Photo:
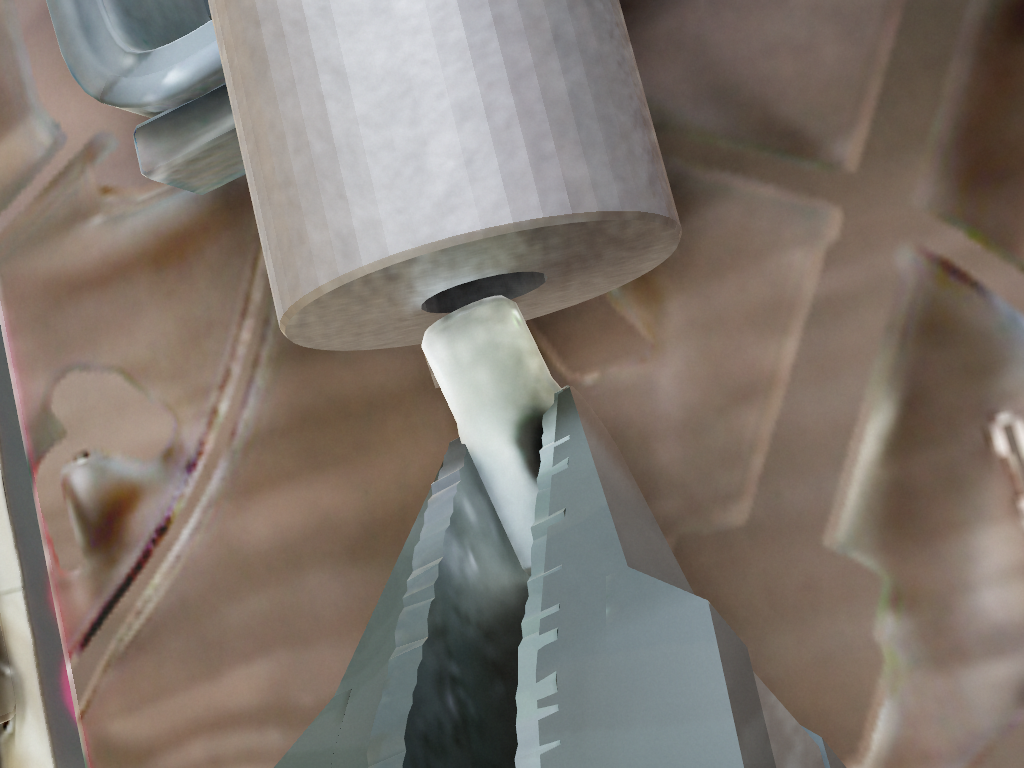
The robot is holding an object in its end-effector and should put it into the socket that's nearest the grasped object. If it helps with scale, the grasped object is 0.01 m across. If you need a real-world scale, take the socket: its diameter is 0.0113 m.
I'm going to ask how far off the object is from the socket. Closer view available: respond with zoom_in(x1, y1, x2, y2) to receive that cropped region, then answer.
zoom_in(250, 240, 600, 590)
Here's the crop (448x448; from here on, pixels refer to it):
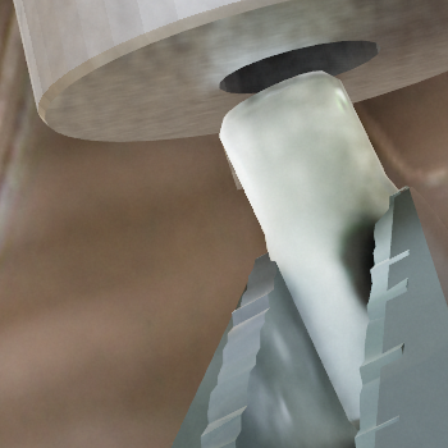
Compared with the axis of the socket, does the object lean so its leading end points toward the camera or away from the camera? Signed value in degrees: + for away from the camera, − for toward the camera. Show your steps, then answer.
If it were straight, the object would be seen about 78° from end-on
It's seen about 79° from end-on
Its rear end leans 79 - 78 = 1° away from the camera, so its leading end points toward the camera
Answer: -1
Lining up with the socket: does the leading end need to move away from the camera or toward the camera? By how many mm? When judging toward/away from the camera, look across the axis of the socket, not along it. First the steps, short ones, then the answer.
Leading end at [274, 97], socket at [300, 68]
Gap along the axis ≈ 2.0 mm
Pushed straight in, it lands at [267, 69]
Its miss has a component of 6.6 px toward the camera
Scale that way ≈ 3.27 px/mm
Offset = 6.6 / 3.27 = 2.0 mm
Answer: 2.0 mm away
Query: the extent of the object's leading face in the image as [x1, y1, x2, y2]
[214, 65, 334, 127]
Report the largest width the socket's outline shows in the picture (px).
167
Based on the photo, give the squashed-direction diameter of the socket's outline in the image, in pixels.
37
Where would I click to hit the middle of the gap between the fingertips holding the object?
[356, 216]
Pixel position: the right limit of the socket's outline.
[381, 48]
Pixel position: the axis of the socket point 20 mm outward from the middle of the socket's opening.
[370, 353]
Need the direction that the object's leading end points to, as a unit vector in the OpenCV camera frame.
[-0.43, -0.90, 0.12]
